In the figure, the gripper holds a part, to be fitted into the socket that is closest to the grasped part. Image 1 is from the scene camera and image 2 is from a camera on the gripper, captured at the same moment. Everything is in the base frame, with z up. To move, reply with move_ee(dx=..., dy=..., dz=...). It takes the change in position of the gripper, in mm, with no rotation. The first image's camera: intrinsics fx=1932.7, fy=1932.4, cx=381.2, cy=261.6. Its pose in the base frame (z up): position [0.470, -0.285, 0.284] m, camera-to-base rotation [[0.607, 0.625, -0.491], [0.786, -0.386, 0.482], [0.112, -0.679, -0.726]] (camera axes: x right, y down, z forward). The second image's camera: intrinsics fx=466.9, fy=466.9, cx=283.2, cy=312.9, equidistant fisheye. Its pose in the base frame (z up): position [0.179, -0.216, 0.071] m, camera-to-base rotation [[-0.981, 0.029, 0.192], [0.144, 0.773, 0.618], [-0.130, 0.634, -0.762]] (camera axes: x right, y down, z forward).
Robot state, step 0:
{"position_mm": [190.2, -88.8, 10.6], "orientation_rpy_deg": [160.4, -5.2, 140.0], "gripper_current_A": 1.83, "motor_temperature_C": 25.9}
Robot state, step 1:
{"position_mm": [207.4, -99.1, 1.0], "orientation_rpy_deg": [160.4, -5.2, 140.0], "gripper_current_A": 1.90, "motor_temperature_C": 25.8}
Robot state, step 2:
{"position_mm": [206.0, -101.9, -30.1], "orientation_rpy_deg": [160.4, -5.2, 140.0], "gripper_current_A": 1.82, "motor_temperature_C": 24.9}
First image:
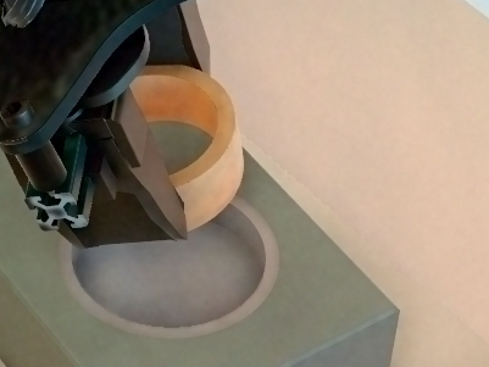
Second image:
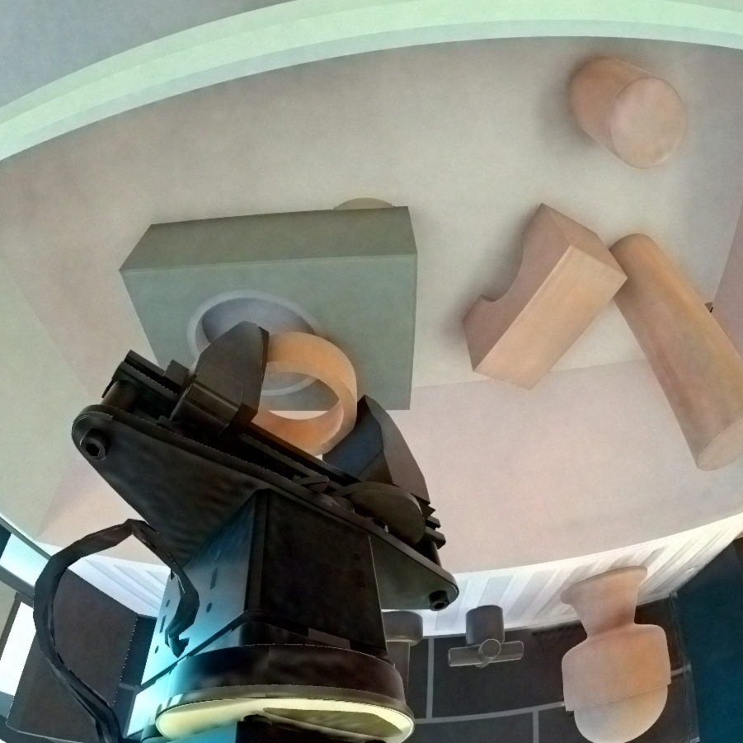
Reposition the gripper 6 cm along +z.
move_ee(dx=0.0, dy=0.0, dz=60.0)
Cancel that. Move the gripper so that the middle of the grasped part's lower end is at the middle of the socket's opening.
move_ee(dx=14.6, dy=-5.8, dz=-11.6)
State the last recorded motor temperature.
24.9 C
